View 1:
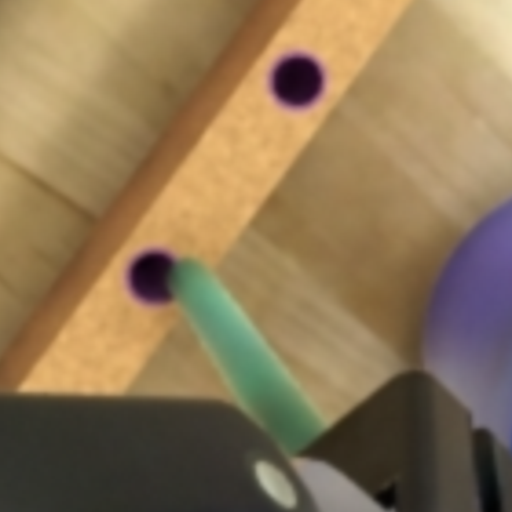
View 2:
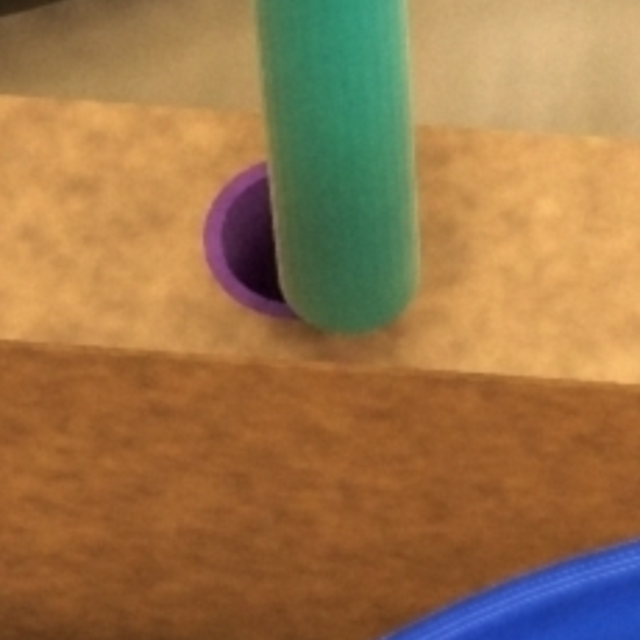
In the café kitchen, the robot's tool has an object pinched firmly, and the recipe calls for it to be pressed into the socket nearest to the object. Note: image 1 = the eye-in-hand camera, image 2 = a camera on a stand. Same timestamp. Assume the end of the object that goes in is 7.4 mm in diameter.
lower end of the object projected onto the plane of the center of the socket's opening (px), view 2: [352, 309]
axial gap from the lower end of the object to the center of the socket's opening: 2.7 mm
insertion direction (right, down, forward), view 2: [-0.04, 0.42, 0.91]
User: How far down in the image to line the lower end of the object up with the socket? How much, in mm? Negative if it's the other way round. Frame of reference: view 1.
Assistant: 0.2
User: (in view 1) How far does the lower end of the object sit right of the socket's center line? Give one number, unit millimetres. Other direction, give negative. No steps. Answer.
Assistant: 5.3
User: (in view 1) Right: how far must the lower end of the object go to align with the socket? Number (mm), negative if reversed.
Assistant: -5.3
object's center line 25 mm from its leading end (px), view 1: [208, 306]
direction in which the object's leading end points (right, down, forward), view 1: [-0.13, -0.20, 0.97]
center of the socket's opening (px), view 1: [154, 277]
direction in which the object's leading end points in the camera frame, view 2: [-0.04, 0.41, 0.91]
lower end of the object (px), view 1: [188, 277]
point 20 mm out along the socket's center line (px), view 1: [167, 299]
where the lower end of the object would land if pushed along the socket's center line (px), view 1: [186, 275]
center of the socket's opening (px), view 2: [296, 236]
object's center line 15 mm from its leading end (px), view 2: [340, 146]
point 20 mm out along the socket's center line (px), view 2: [280, 44]
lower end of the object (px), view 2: [350, 285]
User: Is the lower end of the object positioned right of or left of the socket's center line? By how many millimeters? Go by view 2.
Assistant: 2.6 mm right
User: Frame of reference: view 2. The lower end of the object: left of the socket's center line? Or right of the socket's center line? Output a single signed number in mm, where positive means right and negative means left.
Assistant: 2.6
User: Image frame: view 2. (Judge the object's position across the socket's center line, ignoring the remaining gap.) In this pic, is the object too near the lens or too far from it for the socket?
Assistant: Too near
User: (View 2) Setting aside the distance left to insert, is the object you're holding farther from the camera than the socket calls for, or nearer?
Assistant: Nearer
